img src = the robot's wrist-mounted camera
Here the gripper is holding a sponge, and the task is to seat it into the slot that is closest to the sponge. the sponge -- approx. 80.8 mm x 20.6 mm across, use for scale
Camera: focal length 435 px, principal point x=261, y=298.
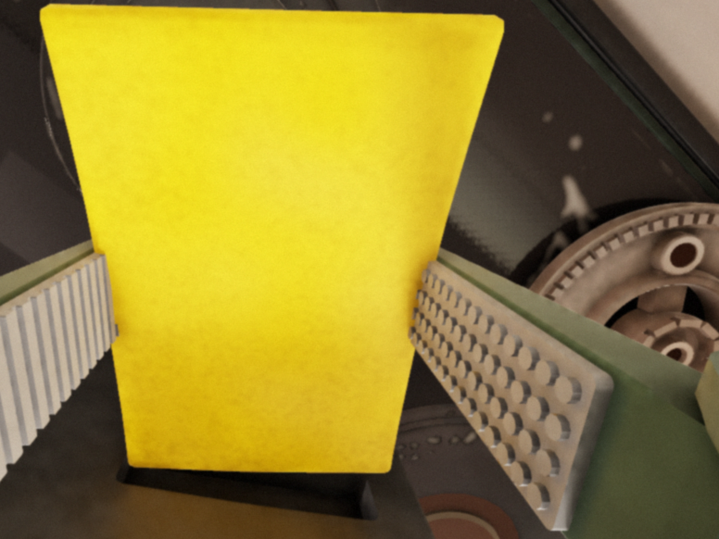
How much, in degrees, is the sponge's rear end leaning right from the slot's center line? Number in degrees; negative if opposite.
-7
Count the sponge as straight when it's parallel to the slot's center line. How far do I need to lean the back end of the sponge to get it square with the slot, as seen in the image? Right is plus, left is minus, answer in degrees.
7°
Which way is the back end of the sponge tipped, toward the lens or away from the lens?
Toward the lens
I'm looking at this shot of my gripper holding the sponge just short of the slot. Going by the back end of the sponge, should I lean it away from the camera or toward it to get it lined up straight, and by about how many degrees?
Away from the camera, 13°
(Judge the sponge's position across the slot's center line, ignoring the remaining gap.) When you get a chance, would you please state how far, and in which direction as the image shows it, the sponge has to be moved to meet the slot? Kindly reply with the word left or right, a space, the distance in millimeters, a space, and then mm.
left 1.2 mm
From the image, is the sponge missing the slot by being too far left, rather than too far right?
No
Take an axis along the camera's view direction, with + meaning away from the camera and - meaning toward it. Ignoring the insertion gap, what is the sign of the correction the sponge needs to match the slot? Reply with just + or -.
-
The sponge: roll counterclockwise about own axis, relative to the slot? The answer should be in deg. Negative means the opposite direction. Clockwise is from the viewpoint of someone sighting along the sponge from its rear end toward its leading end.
+1
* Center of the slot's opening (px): x=249, y=478
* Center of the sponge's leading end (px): x=259, y=448
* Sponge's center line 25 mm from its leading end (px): x=261, y=389
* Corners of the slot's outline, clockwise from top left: x=133, y=438, x=365, y=474, x=381, y=523, x=112, y=483
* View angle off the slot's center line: 50°
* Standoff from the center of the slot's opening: 10.0 mm
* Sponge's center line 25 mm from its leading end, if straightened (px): x=273, y=380
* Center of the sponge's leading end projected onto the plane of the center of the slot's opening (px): x=254, y=473
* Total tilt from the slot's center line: 15°
